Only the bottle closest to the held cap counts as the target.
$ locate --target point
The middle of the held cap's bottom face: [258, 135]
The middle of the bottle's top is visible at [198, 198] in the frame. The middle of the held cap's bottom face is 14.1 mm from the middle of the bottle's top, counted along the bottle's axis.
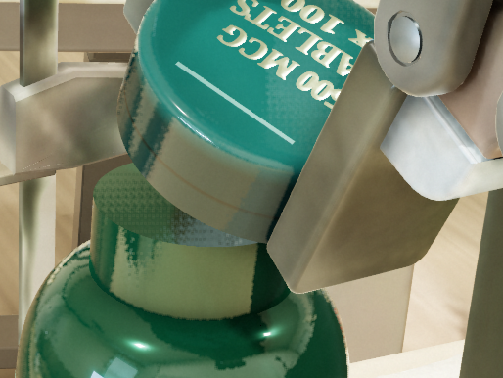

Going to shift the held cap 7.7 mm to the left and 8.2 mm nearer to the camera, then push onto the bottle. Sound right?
No. That move goes the wrong way. Tilt the held cap's tail end 11 degrees to the left and 21 degrees further from the camera, pivoting on its lower end. Move the held cap 7.7 mm to the left and 8.2 mm further from the camera. Then push it straight on.
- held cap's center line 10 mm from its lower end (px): [278, 82]
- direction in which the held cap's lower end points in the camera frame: [-0.24, 0.75, 0.61]
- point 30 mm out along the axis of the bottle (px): [214, 1]
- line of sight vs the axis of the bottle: 65 degrees
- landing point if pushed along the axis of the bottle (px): [249, 228]
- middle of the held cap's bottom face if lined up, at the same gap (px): [205, 108]
